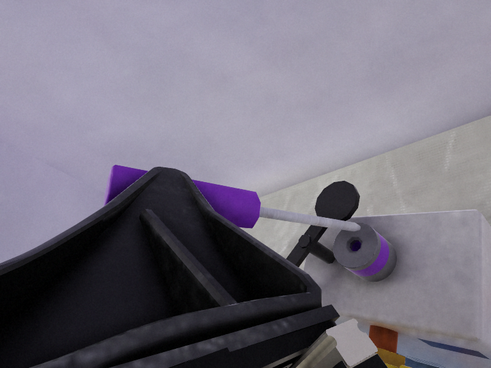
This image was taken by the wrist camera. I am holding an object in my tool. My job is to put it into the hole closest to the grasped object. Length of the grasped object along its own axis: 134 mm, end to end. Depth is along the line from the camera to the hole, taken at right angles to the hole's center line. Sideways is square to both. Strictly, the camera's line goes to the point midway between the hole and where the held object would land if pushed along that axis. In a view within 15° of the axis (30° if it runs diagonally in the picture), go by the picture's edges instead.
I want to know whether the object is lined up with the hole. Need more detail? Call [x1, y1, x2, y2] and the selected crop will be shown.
[300, 180, 400, 280]
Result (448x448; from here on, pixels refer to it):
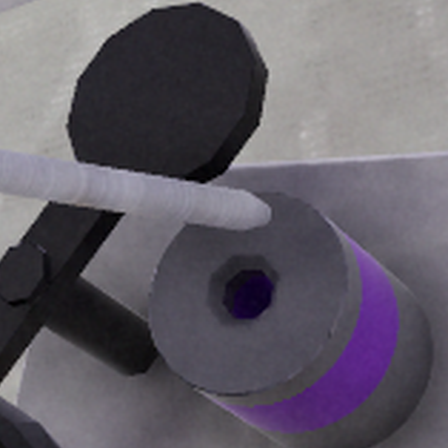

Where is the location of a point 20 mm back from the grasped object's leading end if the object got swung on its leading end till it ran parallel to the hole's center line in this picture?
(179, 145)

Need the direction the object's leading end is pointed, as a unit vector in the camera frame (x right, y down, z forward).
[0.88, 0.18, 0.45]

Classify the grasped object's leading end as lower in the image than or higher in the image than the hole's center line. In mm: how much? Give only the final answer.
9 mm higher

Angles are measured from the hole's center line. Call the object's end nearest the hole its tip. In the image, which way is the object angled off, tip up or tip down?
Tip up

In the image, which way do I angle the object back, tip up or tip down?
Tip down

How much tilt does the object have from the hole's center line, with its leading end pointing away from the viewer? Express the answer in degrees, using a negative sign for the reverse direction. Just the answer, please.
-1

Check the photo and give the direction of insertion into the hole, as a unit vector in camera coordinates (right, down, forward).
[0.69, 0.48, 0.53]

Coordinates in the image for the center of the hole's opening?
(242, 289)

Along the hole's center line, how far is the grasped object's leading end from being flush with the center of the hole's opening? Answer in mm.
5 mm

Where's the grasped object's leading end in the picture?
(264, 214)

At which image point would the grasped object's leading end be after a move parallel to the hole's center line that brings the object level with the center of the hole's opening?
(285, 231)

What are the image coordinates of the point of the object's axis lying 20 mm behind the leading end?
(145, 194)
